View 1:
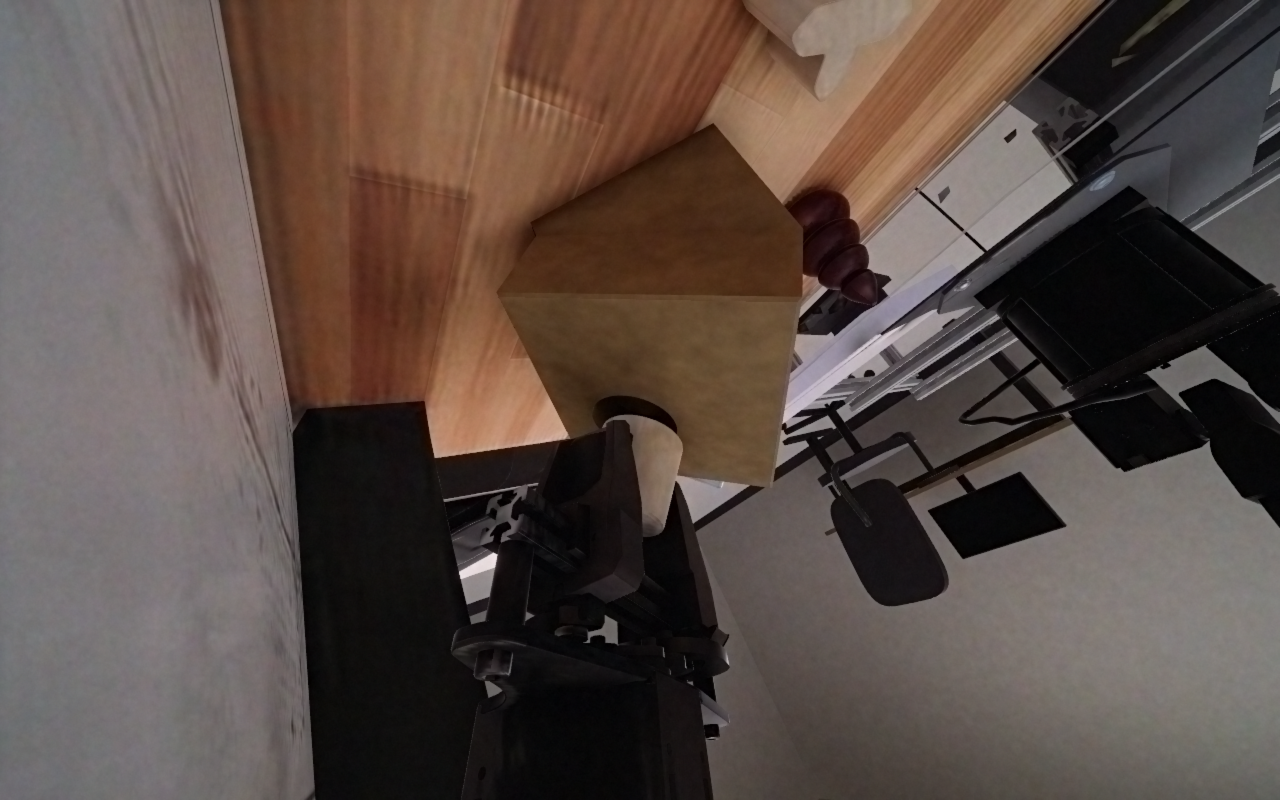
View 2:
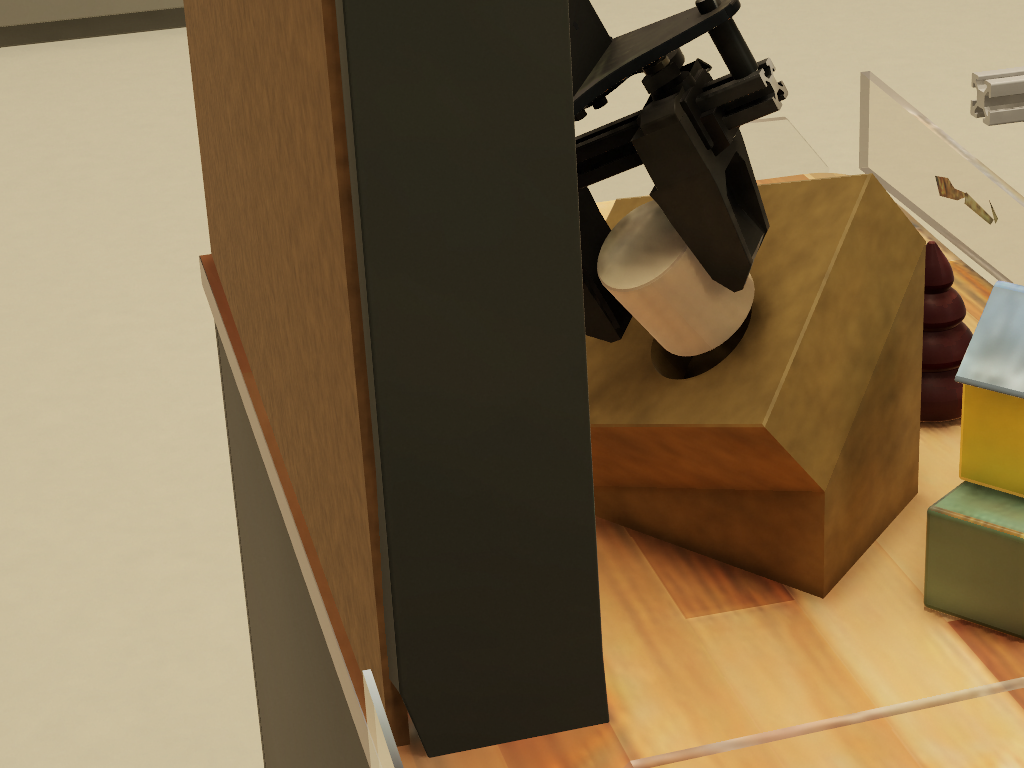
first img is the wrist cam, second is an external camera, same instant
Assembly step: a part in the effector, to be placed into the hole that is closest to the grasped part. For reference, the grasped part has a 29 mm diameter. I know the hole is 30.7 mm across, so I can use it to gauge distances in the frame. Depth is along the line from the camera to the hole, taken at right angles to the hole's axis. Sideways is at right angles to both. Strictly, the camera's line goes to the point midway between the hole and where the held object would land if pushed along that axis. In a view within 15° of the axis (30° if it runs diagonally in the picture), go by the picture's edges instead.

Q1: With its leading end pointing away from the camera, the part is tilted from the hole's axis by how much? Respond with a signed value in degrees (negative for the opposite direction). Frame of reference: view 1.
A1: -2.0
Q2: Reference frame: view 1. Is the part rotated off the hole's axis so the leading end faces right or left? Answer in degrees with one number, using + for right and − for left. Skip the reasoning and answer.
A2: 1.3
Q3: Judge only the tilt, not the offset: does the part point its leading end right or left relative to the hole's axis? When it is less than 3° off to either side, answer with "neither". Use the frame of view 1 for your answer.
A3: neither
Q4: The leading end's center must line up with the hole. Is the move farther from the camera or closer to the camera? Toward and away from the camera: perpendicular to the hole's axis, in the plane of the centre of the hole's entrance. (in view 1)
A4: closer
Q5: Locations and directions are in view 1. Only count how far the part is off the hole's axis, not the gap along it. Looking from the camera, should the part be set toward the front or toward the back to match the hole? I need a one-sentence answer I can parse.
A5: It should be set toward the front.
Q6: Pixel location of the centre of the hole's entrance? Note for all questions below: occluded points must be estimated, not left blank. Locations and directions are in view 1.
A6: (634, 423)
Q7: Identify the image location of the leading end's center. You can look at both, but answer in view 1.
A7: (642, 438)
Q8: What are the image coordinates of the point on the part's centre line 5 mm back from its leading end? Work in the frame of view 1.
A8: (638, 450)
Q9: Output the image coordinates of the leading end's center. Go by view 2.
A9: (707, 311)
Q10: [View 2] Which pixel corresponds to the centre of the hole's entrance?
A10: (700, 330)
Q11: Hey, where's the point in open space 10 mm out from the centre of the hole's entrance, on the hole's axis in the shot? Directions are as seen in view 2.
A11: (679, 307)
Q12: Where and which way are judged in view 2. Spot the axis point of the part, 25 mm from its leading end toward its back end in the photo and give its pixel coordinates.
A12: (654, 254)
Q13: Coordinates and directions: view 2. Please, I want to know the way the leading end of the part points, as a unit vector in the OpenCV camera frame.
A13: [0.58, 0.55, 0.60]
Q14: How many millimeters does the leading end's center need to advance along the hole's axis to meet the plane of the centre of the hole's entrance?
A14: 3.5 mm
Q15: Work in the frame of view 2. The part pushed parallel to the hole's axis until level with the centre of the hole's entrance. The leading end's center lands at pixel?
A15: (714, 319)
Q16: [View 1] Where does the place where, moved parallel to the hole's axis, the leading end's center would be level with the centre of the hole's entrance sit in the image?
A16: (645, 429)
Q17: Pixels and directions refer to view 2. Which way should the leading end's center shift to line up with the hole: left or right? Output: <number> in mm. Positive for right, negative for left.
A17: -4.7
